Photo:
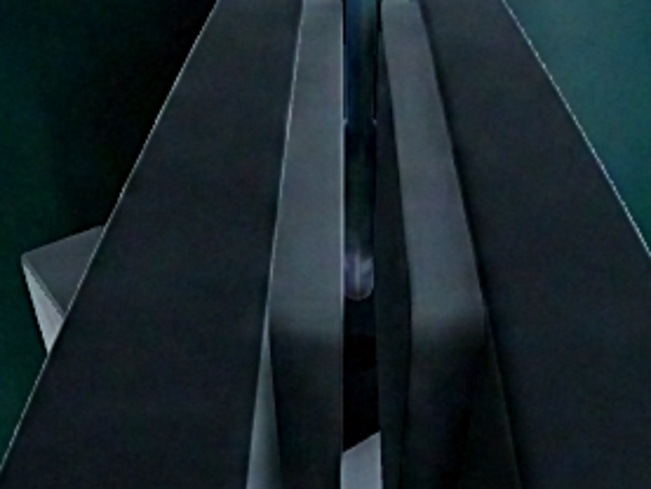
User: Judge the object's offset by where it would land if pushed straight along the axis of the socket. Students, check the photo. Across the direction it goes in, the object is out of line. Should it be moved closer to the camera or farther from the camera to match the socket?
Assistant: Closer

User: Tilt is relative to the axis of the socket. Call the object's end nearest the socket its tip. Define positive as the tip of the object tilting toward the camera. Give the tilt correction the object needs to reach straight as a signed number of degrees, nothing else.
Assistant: 14

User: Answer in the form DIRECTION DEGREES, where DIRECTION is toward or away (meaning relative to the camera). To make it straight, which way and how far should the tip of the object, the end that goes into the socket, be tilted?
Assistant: toward 14

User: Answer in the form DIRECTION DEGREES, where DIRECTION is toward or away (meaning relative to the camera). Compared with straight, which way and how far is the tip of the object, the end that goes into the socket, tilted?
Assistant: away 14
